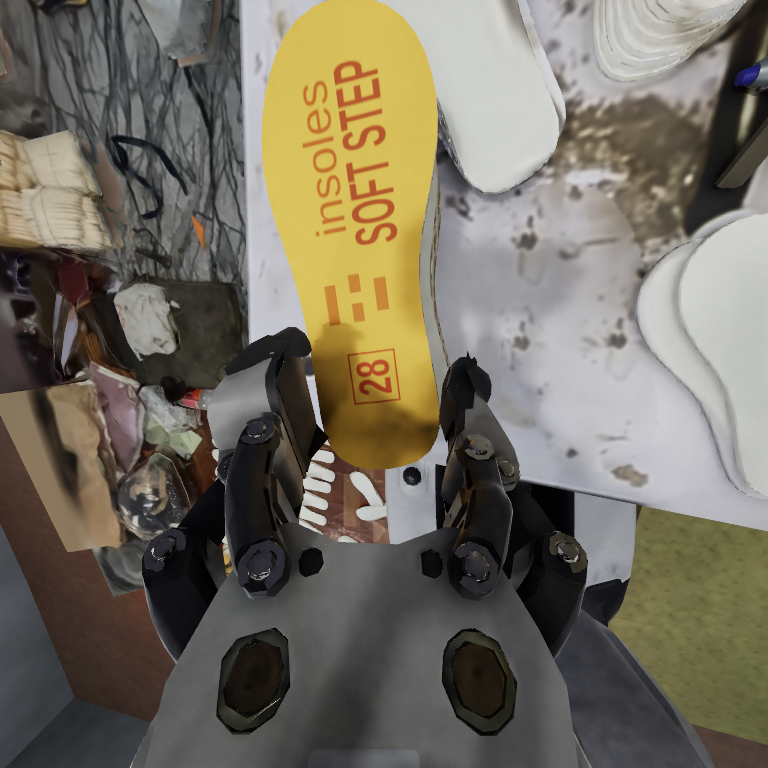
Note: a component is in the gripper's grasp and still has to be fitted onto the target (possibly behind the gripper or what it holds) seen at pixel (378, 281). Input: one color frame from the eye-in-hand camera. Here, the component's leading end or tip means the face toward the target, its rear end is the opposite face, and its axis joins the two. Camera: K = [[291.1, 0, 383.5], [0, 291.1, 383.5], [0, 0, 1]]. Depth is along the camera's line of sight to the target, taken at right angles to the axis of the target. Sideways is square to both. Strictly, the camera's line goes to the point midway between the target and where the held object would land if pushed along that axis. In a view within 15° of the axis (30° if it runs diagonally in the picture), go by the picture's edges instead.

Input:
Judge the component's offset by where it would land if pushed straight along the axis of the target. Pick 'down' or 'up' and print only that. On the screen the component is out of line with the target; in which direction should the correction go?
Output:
down
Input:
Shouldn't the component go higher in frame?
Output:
No
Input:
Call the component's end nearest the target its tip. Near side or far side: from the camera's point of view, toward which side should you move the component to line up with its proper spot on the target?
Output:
Near side
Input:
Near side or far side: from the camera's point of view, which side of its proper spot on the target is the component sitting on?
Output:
Far side
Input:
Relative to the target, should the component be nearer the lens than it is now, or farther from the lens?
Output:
Nearer
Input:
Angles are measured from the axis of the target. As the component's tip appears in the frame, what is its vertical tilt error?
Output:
Tip tilted down
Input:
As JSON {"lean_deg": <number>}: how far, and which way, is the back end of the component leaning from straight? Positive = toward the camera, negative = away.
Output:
{"lean_deg": 2.4}
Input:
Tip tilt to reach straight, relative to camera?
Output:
2.4° toward the camera.
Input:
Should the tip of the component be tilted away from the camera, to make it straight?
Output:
No
